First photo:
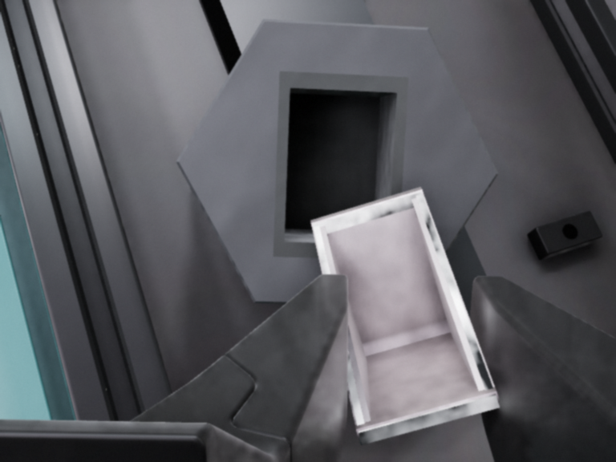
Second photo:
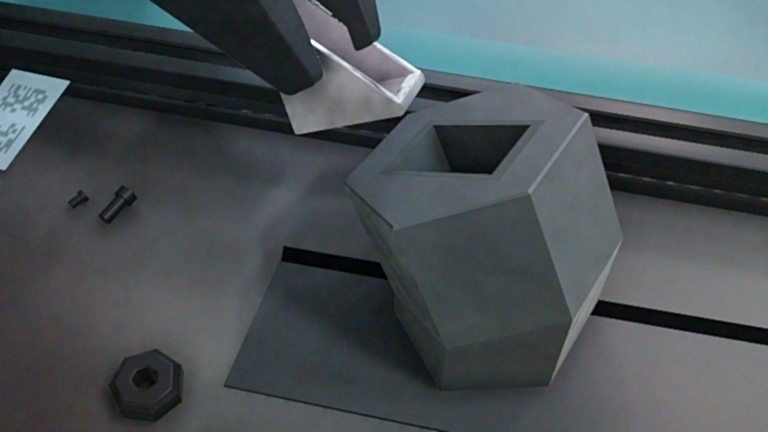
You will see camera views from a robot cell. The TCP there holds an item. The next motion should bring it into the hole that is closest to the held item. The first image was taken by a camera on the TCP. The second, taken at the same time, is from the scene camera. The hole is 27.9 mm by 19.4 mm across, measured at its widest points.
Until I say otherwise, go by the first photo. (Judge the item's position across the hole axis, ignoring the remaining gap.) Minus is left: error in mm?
6.4 mm

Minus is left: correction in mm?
-6.4 mm

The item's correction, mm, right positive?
-6.4 mm

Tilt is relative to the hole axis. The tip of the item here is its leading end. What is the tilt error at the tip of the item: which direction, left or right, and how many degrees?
Right, 7°

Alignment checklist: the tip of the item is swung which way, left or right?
right

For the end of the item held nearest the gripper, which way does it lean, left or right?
left

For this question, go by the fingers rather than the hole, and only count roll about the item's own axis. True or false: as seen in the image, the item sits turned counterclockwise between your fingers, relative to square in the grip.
True

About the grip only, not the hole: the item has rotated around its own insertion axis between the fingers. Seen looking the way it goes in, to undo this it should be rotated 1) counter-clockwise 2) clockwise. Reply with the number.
2

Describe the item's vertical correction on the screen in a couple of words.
Move it up

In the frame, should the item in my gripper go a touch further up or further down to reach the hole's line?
up

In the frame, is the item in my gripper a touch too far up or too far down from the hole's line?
down

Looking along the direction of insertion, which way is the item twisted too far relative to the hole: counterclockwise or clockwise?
counterclockwise

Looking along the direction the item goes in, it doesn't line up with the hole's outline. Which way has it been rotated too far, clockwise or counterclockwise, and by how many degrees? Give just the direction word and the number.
counterclockwise 20

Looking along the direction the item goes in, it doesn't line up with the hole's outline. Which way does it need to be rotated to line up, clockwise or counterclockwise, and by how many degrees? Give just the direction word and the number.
clockwise 20
